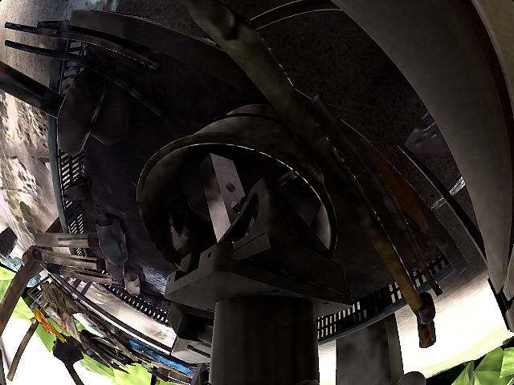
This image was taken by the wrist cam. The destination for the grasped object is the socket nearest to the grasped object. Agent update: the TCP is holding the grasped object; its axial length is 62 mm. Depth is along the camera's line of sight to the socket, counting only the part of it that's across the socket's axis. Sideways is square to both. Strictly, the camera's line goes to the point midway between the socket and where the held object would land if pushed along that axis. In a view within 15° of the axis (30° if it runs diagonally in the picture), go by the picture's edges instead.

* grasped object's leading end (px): (244, 203)
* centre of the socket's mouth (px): (237, 207)
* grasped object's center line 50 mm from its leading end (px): (284, 179)
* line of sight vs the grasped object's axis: 44°
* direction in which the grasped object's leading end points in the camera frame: [-0.63, 0.39, 0.67]
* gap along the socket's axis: 4.7 mm
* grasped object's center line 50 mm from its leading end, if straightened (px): (284, 169)
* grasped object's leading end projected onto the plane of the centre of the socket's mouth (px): (241, 206)

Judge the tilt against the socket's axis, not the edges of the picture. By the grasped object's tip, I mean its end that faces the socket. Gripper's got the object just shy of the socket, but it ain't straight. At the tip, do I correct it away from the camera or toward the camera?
Toward

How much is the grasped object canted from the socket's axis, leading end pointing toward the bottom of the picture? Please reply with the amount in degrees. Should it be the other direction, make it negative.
-7

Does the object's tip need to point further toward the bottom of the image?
Yes

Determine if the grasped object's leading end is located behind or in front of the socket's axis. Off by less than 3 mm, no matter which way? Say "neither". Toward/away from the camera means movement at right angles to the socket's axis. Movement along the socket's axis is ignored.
behind

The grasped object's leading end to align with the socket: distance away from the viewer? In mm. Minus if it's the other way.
-6.3
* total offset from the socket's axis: 6.5 mm
